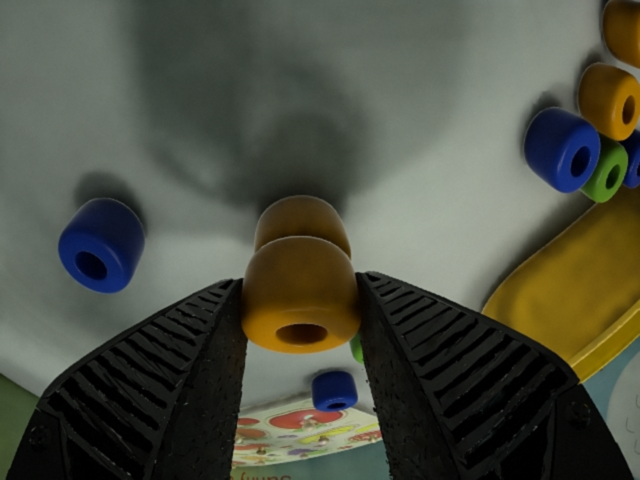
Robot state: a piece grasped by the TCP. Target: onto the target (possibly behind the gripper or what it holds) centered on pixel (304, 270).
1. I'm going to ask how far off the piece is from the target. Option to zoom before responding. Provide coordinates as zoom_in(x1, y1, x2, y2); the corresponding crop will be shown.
zoom_in(210, 170, 400, 360)
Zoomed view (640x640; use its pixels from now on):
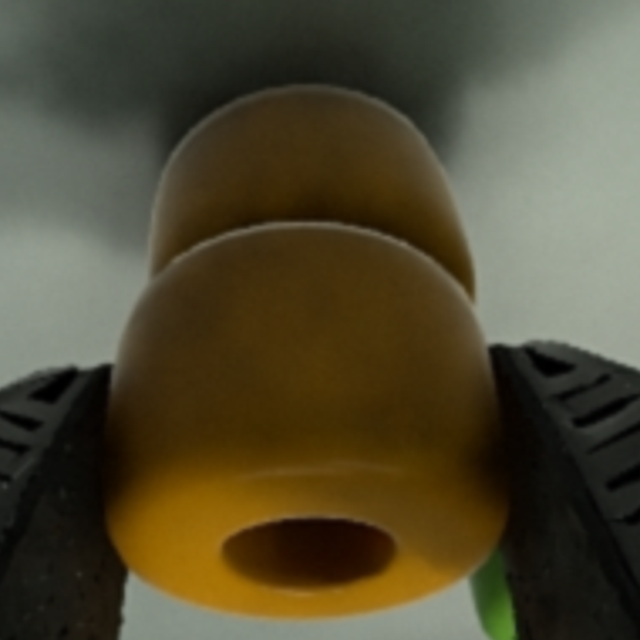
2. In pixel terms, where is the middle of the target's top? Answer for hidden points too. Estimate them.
(317, 337)
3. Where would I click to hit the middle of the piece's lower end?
(300, 331)
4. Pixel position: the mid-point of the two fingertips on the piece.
(303, 390)
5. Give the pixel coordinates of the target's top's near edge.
(303, 210)
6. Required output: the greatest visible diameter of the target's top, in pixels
318
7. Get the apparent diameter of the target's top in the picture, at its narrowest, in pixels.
226
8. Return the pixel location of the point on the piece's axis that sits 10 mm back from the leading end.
(304, 442)
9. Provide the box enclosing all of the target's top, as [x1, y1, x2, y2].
[158, 210, 473, 438]
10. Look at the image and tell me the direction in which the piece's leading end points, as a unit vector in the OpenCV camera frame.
[-0.07, -0.73, 0.68]
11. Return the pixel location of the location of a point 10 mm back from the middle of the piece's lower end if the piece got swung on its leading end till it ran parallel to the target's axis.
(312, 430)
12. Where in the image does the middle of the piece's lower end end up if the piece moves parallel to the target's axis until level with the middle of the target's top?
(298, 310)
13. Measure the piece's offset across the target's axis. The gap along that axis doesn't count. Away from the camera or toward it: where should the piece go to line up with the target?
Away from it
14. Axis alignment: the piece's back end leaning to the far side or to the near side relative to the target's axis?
far side
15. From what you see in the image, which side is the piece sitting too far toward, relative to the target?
The left
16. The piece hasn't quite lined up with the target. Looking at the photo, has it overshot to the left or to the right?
It has overshot to the left.
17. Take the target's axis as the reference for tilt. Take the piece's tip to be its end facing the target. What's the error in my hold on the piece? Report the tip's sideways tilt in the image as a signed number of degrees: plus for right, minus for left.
4°
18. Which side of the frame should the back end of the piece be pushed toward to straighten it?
Right
